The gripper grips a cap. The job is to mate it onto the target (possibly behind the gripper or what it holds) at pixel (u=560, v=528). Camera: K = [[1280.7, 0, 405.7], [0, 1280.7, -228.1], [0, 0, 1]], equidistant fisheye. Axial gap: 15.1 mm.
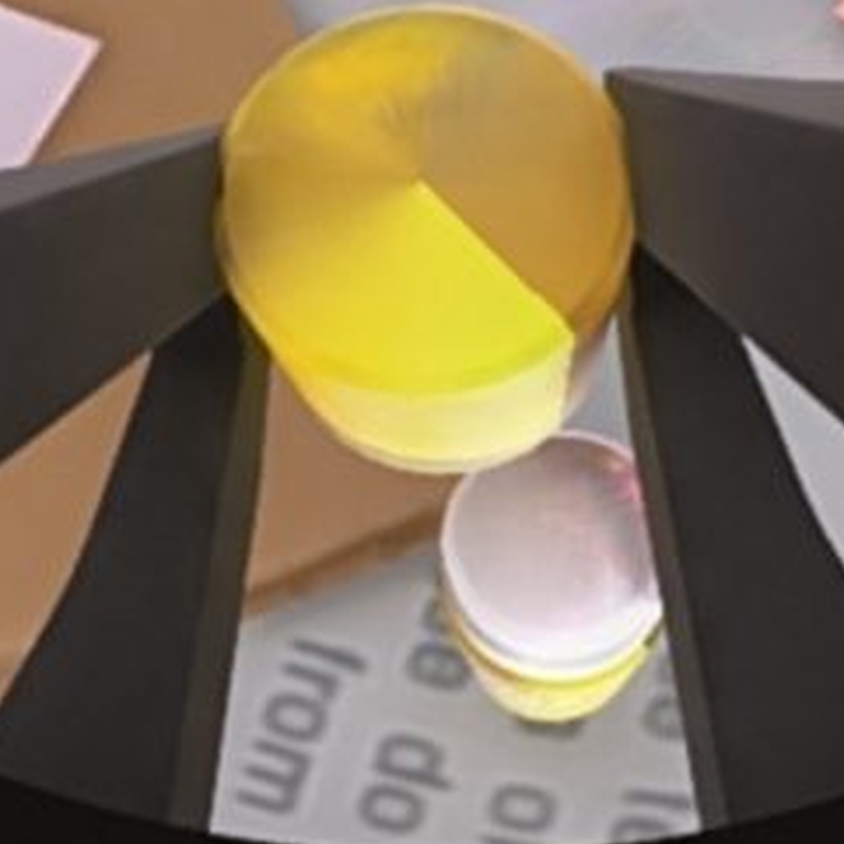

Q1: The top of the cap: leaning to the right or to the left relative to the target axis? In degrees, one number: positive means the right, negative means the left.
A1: 1
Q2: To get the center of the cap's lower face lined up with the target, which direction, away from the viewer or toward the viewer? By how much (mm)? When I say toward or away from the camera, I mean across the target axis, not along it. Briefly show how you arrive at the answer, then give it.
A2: Leading end at (443, 317), target at (560, 528)
Gap along the axis ≈ 15.1 mm
Pushed straight on, it lands at (455, 375)
Its miss has a component of 163.6 px away from the viewer
Scale that way ≈ 10.64 px/mm
Offset = 163.6 / 10.64 = 15.4 mm
So: Toward, 15.4 mm
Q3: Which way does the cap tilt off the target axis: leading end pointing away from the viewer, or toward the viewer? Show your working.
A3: If it were straight, the cap would be seen about 22° from end-on
It's seen about 16° from end-on
Its top leans 22 - 16 = 6° toward the viewer, so its leading end points away from the viewer
So: Away
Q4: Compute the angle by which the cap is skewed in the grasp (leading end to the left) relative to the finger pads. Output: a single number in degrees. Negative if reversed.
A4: 0
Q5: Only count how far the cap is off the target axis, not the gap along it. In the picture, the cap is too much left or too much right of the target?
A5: Too much left
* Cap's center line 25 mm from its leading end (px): (425, 206)
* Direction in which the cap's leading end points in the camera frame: [0.07, 0.65, 0.76]
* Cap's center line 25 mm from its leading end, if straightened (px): (415, 175)
